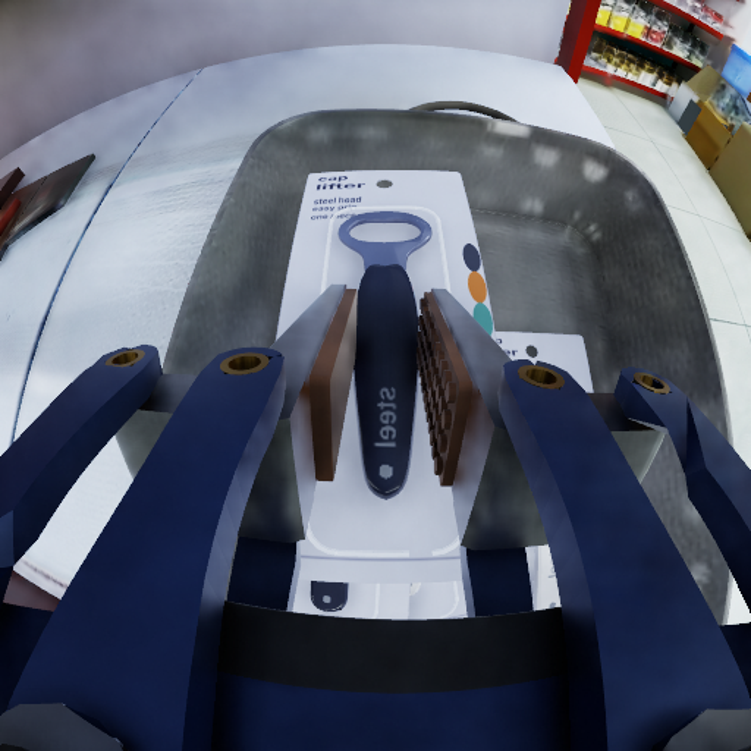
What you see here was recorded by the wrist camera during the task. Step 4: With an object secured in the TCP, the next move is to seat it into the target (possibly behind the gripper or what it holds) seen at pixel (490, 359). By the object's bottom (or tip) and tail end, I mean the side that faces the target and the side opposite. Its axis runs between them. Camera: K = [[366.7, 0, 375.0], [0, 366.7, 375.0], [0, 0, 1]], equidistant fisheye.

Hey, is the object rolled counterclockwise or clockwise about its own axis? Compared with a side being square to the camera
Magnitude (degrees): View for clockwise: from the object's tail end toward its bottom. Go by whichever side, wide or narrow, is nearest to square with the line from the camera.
0°
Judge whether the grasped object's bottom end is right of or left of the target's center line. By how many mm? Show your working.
Bottom at (385, 313), target at (490, 359)
Gap along the axis ≈ 7.6 mm
Pushed straight in, it lands at (385, 324)
Its miss has a component of 111.1 px left
Scale that way ≈ 2.97 px/mm
Offset = 111.1 / 2.97 = 37.4 mm
Answer: Left, 37.4 mm
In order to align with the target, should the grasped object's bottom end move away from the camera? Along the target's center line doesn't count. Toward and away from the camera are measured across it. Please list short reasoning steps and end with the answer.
Bottom at (385, 313), target at (490, 359)
Gap along the axis ≈ 7.6 mm
Pushed straight in, it lands at (385, 324)
Its miss has a component of 4.6 px away from the camera
Scale that way ≈ 2.67 px/mm
Offset = 4.6 / 2.67 = 1.7 mm
Answer: No
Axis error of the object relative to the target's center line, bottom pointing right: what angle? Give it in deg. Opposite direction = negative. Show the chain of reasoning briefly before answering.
Bottom at (385, 313)
10 mm back along its center line: (385, 294)
If it were straight, that would be at (385, 297)
The difference has a component of 0.7 px left
At about 3.3 px/mm, that's 0.7 / 3.3 = 0.2 mm
Its tail end leans asin(0.2 / 10) = 1° that way, so its bottom points right
Answer: +1
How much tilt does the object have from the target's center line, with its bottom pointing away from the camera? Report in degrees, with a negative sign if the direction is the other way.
-4
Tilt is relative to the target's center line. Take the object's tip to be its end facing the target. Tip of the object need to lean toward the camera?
No
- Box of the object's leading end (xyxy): [255, 173, 516, 575]
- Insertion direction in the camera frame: [0.04, 0.34, 0.94]
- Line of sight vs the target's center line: 27°
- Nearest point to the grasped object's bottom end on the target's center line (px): (496, 350)
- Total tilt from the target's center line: 5°
